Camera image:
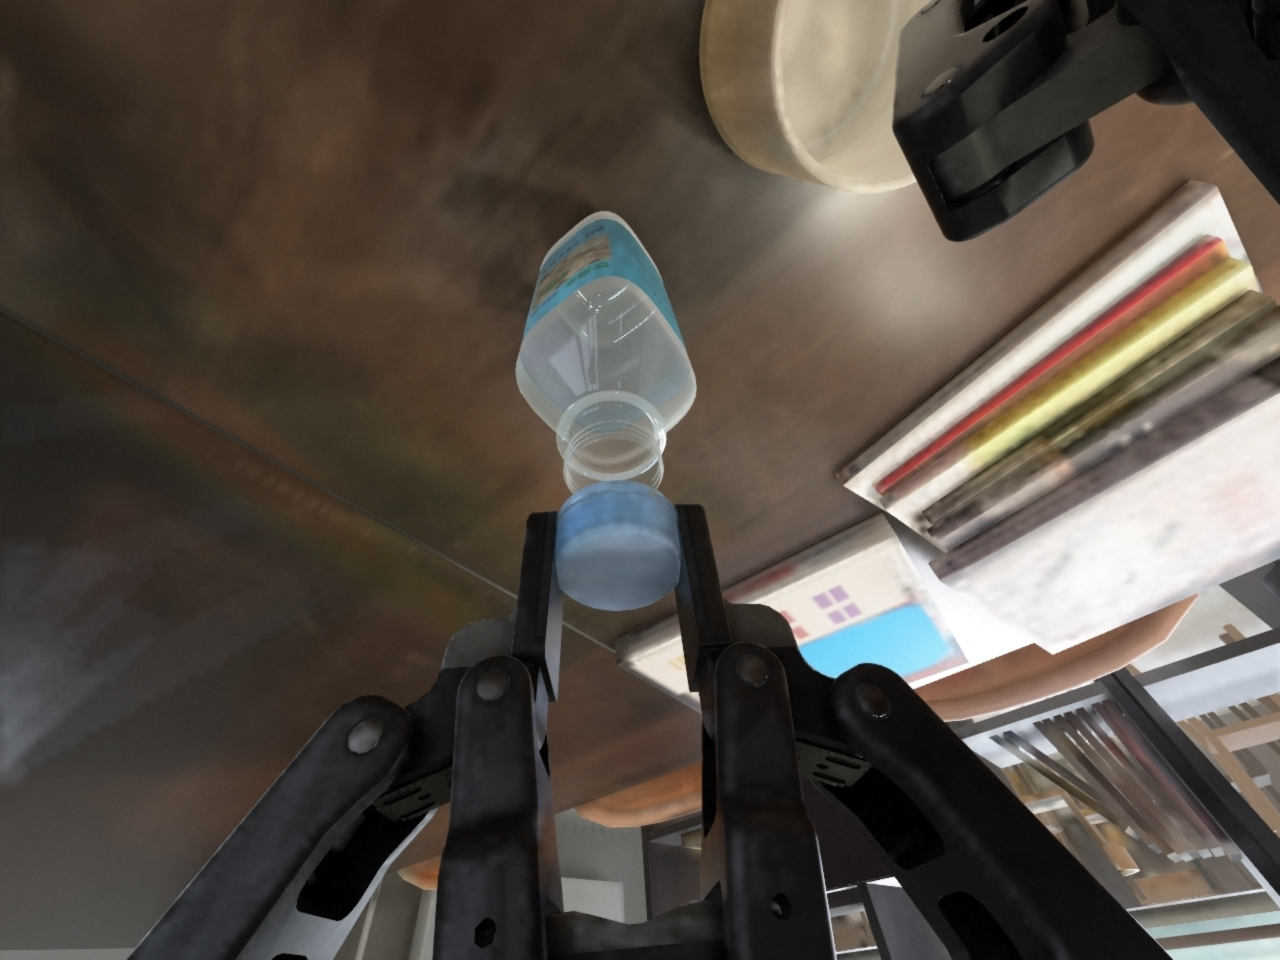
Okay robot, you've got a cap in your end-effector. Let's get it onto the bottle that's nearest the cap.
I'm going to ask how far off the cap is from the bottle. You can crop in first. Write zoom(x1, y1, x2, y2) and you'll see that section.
zoom(520, 400, 750, 630)
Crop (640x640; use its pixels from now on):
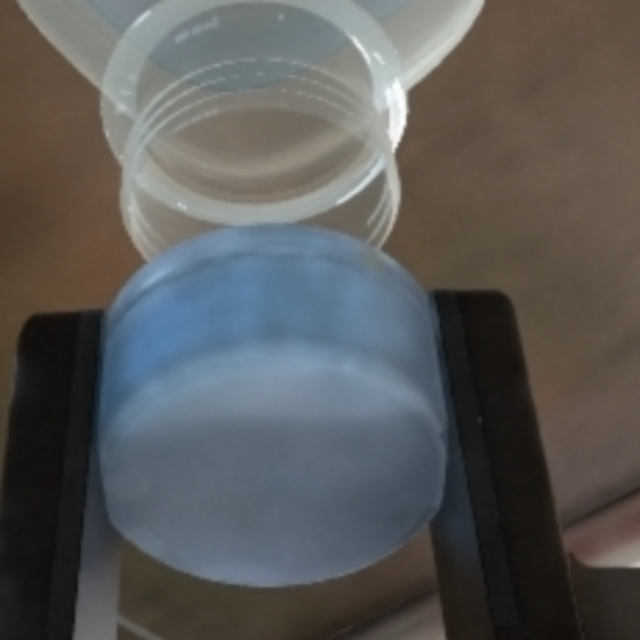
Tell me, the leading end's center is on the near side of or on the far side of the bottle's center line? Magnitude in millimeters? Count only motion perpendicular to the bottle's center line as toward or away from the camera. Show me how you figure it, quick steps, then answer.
Leading end at (271, 350), bottle at (261, 210)
Gap along the axis ≈ 12.7 mm
Pushed straight on, it lands at (265, 256)
Its miss has a component of 45.6 px to the far side
Scale that way ≈ 7.6 px/mm
Offset = 45.6 / 7.6 = 6.0 mm
Answer: far side, 6.0 mm
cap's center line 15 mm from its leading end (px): (275, 477)
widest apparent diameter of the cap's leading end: 338 px
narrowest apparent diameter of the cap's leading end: 241 px
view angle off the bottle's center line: 41°
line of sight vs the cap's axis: 45°
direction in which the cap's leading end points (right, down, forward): [-0.06, -0.63, 0.78]
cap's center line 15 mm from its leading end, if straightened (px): (279, 482)
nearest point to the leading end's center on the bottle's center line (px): (267, 304)
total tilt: 3°
